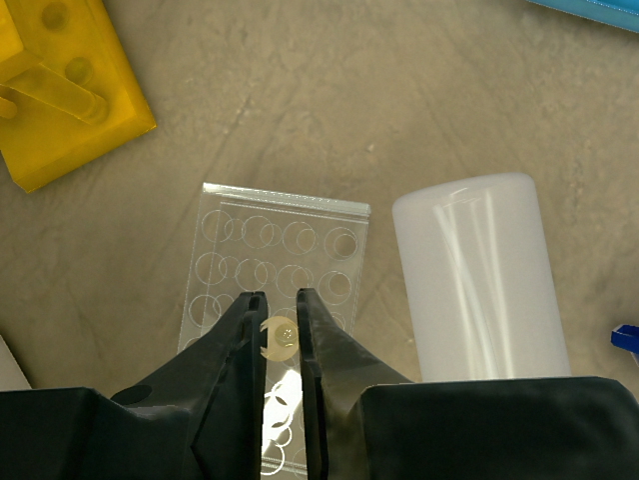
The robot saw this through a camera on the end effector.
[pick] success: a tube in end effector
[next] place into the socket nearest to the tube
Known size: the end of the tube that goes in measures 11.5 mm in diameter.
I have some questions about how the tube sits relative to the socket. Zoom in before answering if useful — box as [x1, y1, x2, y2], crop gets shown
[240, 280, 340, 380]
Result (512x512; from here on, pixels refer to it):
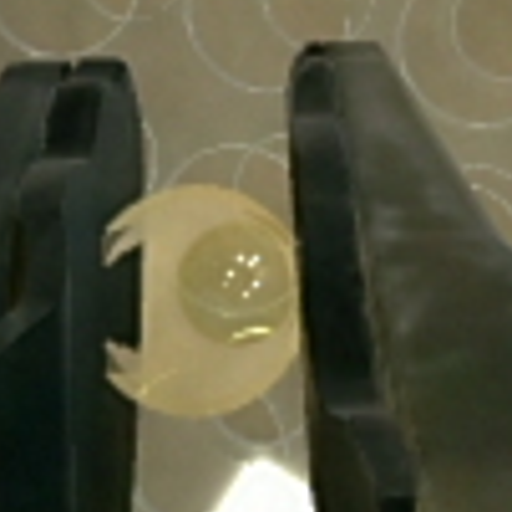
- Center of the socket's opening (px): (235, 230)
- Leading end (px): (238, 282)
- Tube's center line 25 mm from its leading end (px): (228, 286)
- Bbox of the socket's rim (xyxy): [156, 147, 314, 312]

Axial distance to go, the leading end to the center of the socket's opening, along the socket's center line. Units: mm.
Hard to tell when looking along the axis: about 0 to 13 mm. A side view would settle it.
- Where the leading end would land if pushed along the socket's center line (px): (244, 277)
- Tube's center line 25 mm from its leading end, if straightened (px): (173, 336)
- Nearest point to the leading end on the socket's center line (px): (229, 234)

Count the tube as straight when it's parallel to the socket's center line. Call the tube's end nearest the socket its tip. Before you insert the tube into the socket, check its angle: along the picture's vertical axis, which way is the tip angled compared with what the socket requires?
Down

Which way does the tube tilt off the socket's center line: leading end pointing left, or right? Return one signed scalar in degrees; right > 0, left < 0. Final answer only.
-9

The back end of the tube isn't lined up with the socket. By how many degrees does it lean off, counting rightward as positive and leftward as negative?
+9°

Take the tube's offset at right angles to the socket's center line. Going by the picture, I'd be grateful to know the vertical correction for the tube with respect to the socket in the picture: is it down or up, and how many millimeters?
Up, 3.8 mm

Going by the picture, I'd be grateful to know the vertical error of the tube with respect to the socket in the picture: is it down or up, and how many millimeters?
Down, 3.8 mm
